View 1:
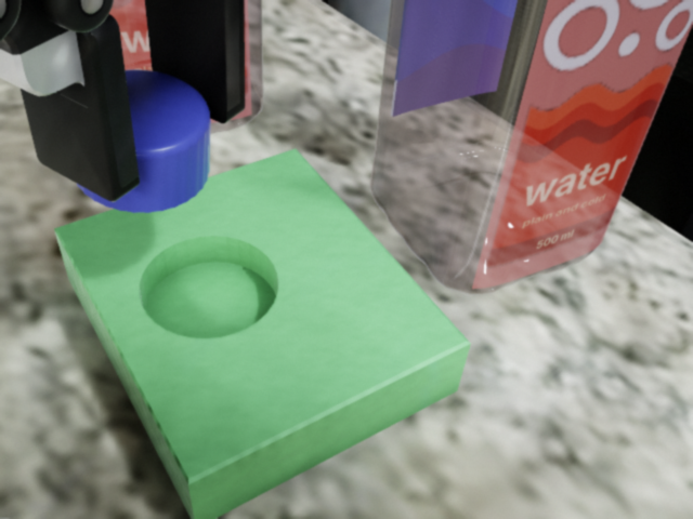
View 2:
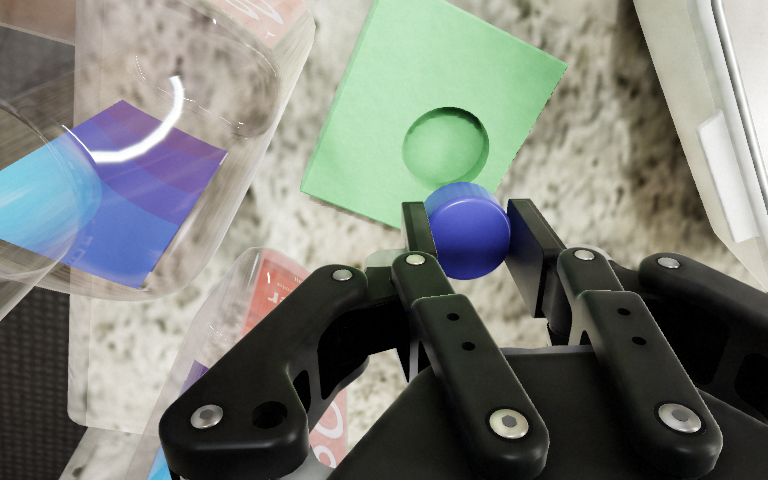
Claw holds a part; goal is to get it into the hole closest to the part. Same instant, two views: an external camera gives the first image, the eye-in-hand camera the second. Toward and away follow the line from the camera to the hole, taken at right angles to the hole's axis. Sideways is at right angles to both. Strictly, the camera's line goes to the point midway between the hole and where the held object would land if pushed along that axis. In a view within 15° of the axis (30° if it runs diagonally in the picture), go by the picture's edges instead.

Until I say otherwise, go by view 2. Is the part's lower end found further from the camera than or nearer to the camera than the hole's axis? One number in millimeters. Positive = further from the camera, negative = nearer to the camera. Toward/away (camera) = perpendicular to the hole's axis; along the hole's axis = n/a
15.5
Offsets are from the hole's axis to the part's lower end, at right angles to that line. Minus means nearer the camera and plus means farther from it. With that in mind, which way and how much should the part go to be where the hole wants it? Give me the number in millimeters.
-15.5 mm
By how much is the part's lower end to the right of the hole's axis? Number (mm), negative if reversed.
-7.0
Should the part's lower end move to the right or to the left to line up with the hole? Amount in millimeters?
right, 7.0 mm
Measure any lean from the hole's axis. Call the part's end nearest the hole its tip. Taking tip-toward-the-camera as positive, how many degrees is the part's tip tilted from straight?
-7 degrees
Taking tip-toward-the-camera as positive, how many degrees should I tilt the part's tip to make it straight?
7 degrees
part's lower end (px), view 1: (141, 165)
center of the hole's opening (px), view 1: (209, 284)
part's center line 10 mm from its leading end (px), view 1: (140, 131)
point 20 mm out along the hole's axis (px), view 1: (203, 226)
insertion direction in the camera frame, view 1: [-0.06, 0.69, 0.72]
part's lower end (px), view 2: (459, 223)
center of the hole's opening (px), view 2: (445, 151)
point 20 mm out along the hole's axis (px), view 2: (455, 168)
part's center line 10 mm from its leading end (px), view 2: (464, 233)
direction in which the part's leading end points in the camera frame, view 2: [-0.02, -0.37, 0.93]
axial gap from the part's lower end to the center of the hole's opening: 30.5 mm
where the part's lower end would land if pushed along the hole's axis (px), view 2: (445, 190)
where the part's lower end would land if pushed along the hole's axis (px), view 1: (156, 257)
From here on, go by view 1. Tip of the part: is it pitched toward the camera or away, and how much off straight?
Away, 3°
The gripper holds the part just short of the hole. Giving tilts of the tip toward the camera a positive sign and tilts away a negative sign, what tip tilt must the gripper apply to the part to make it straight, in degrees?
+3°
